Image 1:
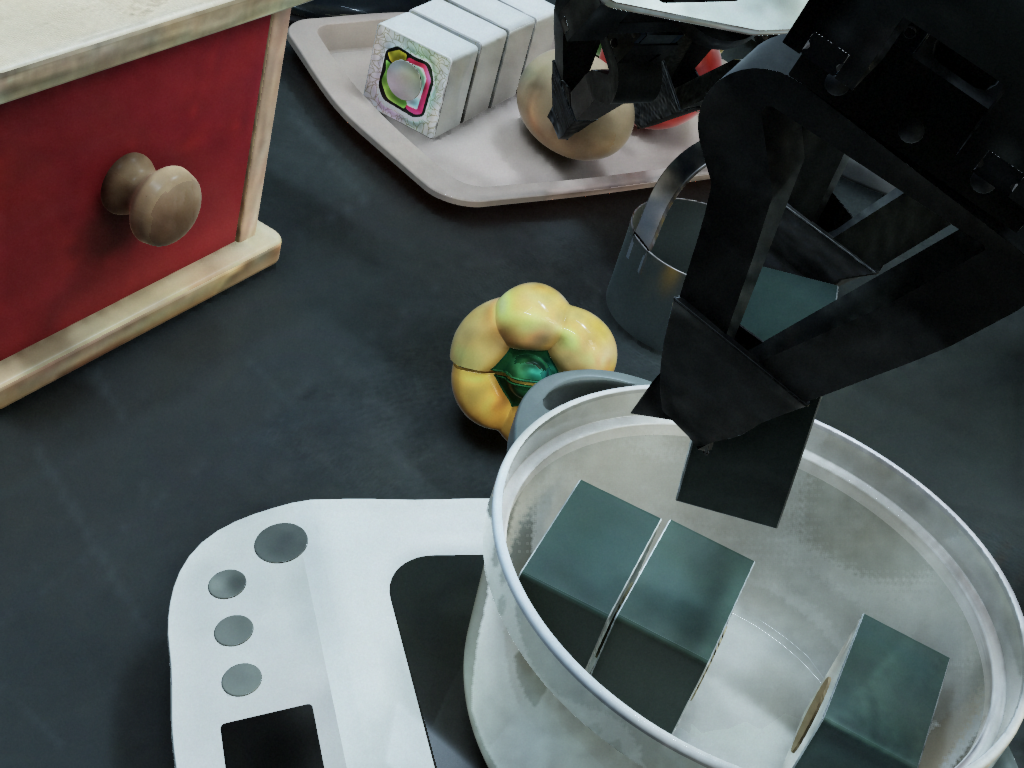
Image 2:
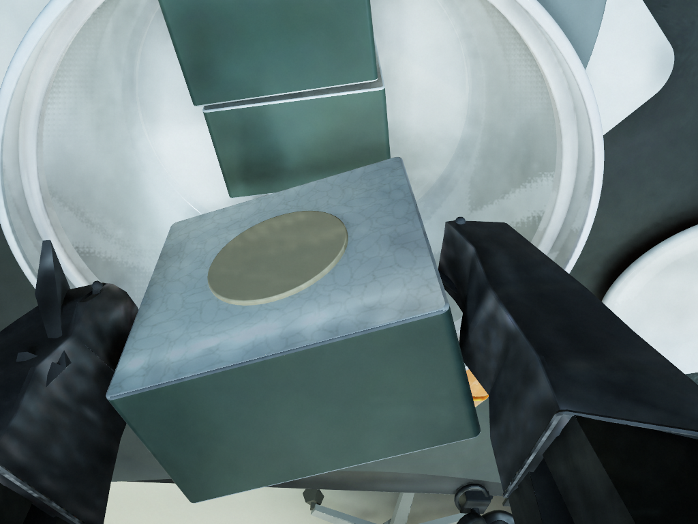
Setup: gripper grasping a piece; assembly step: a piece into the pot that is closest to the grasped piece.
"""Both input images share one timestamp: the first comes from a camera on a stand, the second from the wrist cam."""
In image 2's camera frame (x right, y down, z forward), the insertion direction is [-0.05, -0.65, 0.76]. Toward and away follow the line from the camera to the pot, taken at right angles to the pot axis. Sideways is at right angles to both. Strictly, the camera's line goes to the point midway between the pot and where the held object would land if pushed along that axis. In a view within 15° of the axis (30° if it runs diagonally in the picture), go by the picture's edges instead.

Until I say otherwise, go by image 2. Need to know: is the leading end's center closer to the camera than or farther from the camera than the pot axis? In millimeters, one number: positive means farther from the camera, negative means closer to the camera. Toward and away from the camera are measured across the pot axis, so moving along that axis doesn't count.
-13.8

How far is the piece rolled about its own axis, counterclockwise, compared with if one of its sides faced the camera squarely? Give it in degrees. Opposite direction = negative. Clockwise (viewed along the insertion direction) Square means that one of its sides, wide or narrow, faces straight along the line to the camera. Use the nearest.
20

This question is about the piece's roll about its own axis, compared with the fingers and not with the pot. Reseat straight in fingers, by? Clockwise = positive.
+13°

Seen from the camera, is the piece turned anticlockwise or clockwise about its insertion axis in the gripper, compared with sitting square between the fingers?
Anticlockwise

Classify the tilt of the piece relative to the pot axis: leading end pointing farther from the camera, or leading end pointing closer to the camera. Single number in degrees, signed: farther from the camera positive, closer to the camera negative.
6

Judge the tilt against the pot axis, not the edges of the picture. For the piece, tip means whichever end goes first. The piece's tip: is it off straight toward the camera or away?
Away, by 6°.
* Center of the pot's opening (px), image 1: (763, 563)
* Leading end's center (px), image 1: (736, 463)
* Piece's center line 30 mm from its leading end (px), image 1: (774, 339)
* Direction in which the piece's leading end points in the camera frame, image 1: [-0.16, 0.82, 0.55]
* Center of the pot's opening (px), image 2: (308, 238)
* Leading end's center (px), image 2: (305, 242)
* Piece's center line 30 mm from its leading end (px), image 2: (303, 380)
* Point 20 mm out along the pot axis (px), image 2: (307, 308)
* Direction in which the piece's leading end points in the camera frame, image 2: [-0.06, -0.57, 0.82]
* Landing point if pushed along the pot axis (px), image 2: (306, 179)
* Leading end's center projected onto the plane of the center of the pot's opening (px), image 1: (706, 529)
